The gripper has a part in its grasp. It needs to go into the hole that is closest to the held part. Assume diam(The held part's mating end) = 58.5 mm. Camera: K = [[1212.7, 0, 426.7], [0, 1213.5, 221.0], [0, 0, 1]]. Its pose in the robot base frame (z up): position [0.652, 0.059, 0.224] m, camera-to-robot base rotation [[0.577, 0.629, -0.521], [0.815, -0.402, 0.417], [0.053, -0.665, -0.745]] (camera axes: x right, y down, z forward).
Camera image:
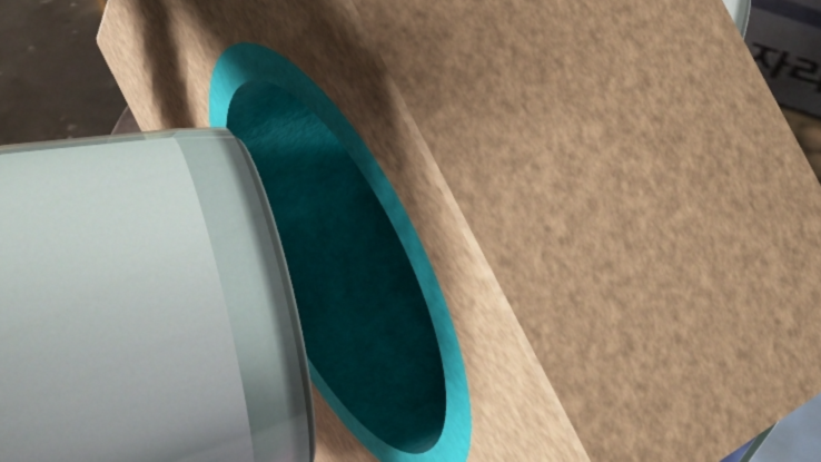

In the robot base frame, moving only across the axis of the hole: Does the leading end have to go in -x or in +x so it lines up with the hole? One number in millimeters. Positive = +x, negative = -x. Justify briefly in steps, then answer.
Move down in the image ≈ -0.3 mm, along [0.82, 0.00, -0.57]
Move away from the camera ≈ 6.2 mm, along [-0.57, 0.00, -0.82]
x: -0.3 × 0.82 + 6.2 × -0.57 = -3.8 mm
Answer: -3.8

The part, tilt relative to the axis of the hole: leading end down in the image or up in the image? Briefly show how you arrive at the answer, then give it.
Leading end at (269, 301)
30 mm back along its center line: (61, 350)
If it were straight, that would be at (79, 395)
The difference has a component of 49.5 px up in the image
At about 7.21 px/mm, that's 49.5 / 7.21 = 6.9 mm
Its tail end leans asin(6.9 / 30) = 13° that way, so its leading end points down in the image
Answer: down

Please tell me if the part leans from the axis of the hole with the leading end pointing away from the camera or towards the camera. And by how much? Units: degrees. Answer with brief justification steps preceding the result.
If it were straight, the part would be seen about 74° from end-on
It's seen about 82° from end-on
Its tail end leans 82 - 74 = 8° away from the camera, so its leading end points towards the camera
Answer: 8 deg towards

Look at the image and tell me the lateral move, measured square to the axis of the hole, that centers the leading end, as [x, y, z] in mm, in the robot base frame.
[-3.8, 0.0, -4.9]

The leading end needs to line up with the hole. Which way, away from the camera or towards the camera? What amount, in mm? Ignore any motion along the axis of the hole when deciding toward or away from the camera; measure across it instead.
6.2 mm away

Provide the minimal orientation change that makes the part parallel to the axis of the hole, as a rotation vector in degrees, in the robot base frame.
[1, 0, 16]

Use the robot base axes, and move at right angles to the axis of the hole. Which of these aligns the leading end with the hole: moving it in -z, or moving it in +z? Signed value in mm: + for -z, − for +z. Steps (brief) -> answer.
Move down in the image ≈ -0.3 mm, along [0.82, 0.00, -0.57]
Move away from the camera ≈ 6.2 mm, along [-0.57, 0.00, -0.82]
z: -0.3 × -0.57 + 6.2 × -0.82 = -4.9 mm
Answer: 4.9

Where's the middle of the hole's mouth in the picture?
(326, 271)

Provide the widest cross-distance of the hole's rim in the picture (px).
409

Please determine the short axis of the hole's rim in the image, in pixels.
138

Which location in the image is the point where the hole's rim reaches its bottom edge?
(416, 454)

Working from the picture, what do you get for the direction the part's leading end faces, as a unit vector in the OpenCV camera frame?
[0.94, -0.21, 0.27]

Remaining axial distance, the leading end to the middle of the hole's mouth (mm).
12.2 mm

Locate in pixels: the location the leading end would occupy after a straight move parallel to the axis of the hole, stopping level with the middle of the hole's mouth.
(339, 267)

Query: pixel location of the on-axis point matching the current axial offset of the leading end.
(258, 305)

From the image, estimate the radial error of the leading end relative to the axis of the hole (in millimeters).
6.2
